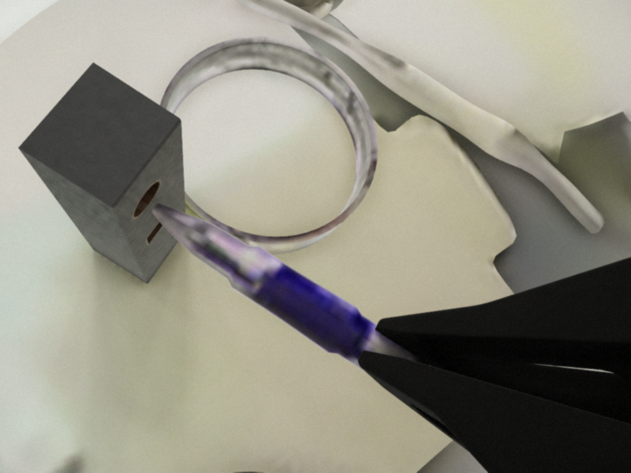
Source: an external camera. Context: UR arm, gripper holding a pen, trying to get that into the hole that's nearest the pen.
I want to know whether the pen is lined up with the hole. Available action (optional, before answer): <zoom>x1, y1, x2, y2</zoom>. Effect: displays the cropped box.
<zoom>110, 150, 270, 310</zoom>
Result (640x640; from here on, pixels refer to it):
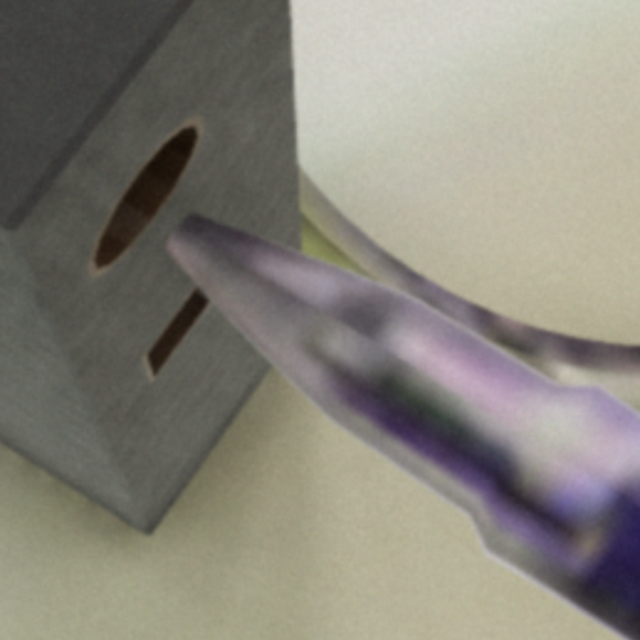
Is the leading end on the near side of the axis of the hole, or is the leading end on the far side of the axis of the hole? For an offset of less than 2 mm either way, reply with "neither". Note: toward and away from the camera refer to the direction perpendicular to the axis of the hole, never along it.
Far side
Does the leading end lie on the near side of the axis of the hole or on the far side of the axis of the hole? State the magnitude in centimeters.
Far side, 0.3 cm
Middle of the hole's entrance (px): (146, 197)
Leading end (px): (178, 232)
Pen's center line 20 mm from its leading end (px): (457, 410)
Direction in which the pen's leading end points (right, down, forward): [-0.84, -0.54, -0.04]
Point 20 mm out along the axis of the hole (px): (431, 379)
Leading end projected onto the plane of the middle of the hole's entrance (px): (150, 213)
